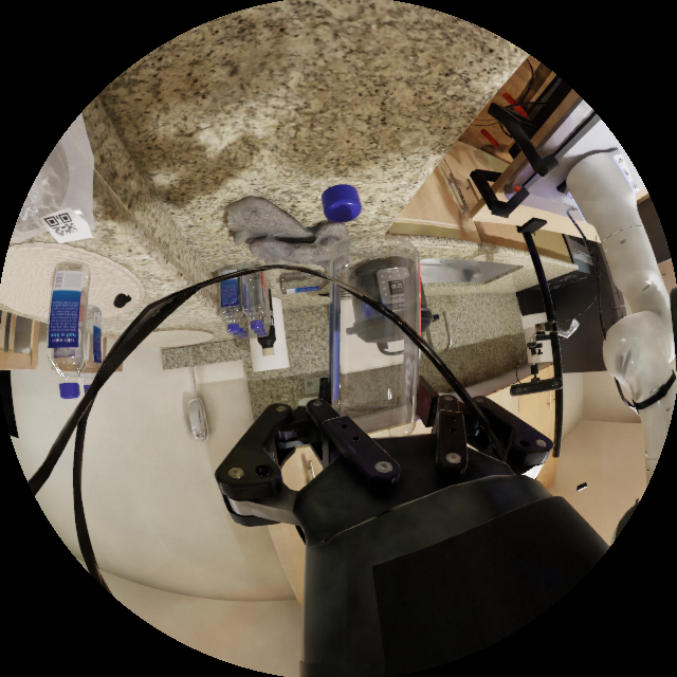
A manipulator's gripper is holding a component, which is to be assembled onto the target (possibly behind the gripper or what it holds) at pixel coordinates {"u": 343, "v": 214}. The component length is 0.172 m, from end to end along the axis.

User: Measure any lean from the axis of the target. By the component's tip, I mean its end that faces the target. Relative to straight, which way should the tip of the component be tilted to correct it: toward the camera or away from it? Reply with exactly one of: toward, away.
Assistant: away
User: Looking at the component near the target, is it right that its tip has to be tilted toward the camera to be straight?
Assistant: No
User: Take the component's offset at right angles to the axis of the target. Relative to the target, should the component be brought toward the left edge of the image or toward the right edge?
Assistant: It should be brought toward the left edge.
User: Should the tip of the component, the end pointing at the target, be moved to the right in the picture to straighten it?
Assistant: No
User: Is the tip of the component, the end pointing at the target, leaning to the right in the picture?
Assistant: Yes
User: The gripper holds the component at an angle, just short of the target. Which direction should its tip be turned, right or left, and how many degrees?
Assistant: Left, 11 degrees
